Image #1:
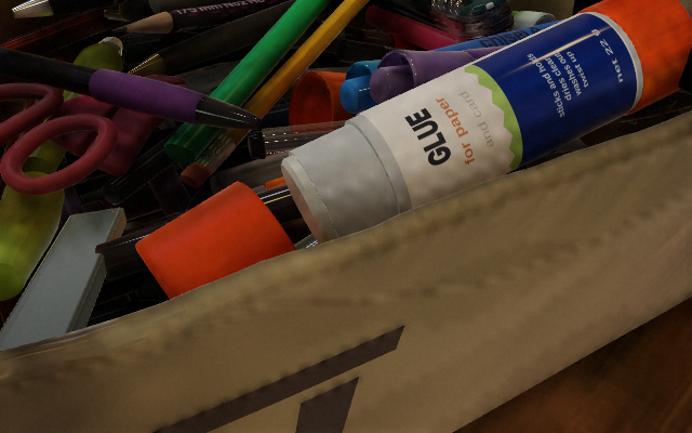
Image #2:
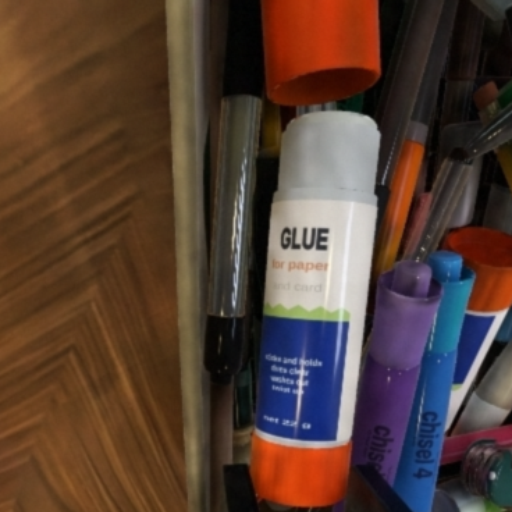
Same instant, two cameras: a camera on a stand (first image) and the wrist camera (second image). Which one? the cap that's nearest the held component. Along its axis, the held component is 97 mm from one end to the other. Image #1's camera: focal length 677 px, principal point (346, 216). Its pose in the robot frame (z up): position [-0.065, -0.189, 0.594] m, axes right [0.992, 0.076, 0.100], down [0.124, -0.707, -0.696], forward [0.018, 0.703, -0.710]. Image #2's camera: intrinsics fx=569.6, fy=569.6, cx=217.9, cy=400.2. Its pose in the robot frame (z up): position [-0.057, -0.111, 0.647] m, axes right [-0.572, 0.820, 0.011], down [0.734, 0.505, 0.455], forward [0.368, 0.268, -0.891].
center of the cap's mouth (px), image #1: (273, 234)
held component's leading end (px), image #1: (301, 207)
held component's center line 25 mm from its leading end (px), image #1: (400, 156)
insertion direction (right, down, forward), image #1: [-0.79, 0.55, -0.26]
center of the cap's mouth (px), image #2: (322, 87)
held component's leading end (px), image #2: (331, 123)
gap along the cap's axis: 8.5 mm
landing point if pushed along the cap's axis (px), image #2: (329, 86)
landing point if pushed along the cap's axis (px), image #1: (269, 229)

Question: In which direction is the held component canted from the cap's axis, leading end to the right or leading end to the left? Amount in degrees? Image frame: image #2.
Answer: right, 9°

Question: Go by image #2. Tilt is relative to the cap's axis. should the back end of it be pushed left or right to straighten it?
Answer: right

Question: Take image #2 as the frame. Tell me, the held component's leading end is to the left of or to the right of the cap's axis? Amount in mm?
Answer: right, 1.5 mm

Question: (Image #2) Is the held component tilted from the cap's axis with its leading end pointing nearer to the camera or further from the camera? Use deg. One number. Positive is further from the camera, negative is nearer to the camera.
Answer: 3

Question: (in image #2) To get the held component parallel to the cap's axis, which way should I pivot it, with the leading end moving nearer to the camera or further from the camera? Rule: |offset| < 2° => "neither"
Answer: nearer

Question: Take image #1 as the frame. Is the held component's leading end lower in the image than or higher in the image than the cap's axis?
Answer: higher

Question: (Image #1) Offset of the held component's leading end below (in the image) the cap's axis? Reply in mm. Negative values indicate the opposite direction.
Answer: -1.5
